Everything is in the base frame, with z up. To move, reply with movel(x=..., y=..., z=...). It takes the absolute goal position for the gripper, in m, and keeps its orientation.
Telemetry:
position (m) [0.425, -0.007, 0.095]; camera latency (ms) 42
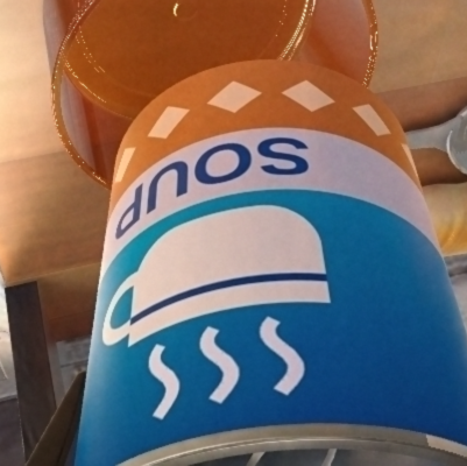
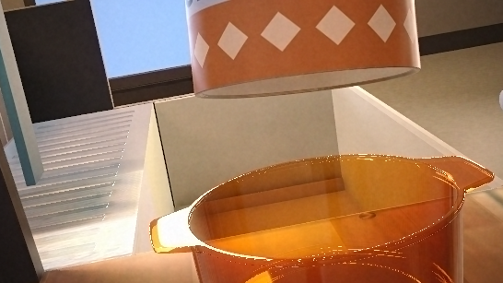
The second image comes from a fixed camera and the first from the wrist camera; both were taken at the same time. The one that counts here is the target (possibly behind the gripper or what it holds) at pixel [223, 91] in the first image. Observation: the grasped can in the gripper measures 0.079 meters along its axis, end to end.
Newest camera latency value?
42 ms
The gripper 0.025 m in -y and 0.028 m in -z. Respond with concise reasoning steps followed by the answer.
Now at [0.425, -0.007, 0.095]
Move by [0.000, -0.025, -0.028]
x: 0.425 + 0.000 = 0.425
y: -0.007 - 0.025 = -0.032
z: 0.095 - 0.028 = 0.067
=> movel(x=0.425, y=-0.032, z=0.067)
